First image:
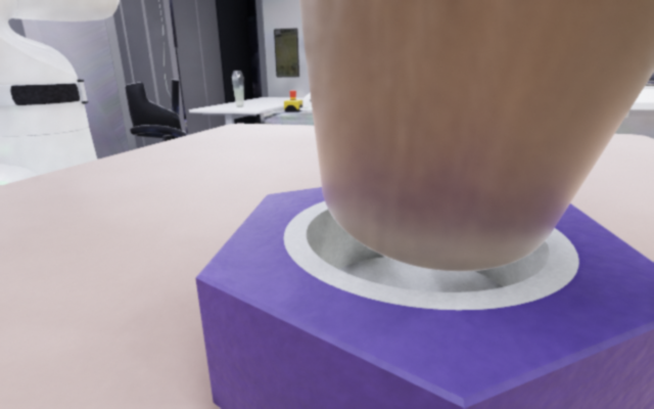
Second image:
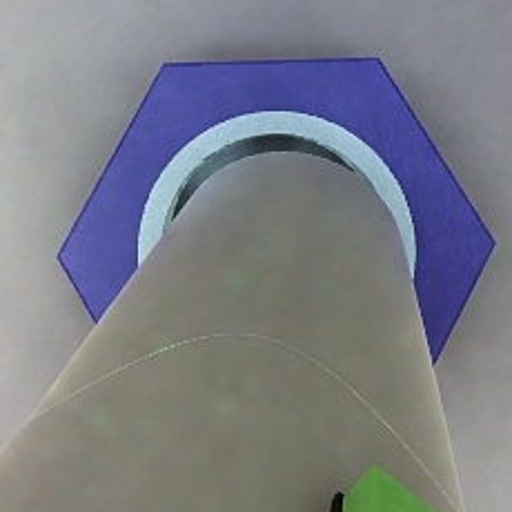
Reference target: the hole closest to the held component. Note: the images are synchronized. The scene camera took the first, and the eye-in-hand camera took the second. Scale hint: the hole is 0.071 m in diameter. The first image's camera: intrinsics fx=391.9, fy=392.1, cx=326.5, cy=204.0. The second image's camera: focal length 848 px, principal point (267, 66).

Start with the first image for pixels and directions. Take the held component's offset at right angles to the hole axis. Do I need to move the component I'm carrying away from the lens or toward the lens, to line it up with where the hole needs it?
I need to move it toward the lens.
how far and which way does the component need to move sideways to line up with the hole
3 mm left
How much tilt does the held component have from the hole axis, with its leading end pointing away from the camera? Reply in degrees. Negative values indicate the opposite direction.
21
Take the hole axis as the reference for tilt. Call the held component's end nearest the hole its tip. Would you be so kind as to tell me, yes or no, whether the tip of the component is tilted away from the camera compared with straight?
Yes
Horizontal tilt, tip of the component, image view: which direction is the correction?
Right
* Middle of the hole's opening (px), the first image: (420, 230)
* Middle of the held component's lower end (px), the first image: (432, 189)
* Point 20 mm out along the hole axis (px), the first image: (424, 168)
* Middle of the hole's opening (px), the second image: (277, 250)
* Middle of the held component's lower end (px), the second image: (288, 257)
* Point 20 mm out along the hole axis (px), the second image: (278, 258)
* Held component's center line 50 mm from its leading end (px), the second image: (267, 358)
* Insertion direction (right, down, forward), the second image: [-0.01, 0.09, 1.00]
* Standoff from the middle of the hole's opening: 1.3 cm
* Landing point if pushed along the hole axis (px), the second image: (287, 252)
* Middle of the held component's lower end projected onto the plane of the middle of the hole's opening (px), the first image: (429, 229)
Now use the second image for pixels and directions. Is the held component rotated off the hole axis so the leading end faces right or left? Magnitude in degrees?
Right, 8°
